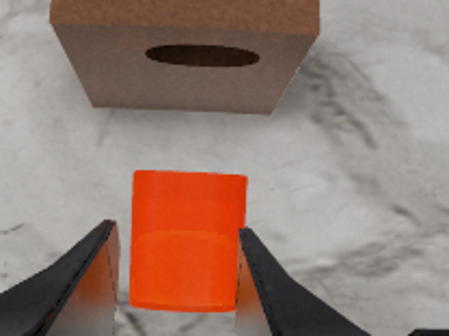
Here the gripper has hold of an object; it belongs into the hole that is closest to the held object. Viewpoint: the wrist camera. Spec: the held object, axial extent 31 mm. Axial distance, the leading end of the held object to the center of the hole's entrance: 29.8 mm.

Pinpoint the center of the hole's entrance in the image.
(202, 56)
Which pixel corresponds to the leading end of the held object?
(190, 173)
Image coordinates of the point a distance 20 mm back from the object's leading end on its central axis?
(186, 260)
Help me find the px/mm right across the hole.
4.1
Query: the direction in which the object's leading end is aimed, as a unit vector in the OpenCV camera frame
[0.05, -0.99, -0.11]
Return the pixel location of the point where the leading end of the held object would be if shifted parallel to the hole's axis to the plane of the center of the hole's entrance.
(196, 49)
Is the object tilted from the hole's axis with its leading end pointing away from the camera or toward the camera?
toward
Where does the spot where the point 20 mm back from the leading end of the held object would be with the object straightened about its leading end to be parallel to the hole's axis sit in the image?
(186, 260)
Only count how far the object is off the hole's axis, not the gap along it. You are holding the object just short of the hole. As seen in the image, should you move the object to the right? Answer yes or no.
Yes
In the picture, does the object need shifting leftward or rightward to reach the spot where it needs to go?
It needs shifting rightward.
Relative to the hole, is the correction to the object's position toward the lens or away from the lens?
Away from the lens
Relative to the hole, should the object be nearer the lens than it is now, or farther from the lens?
Farther
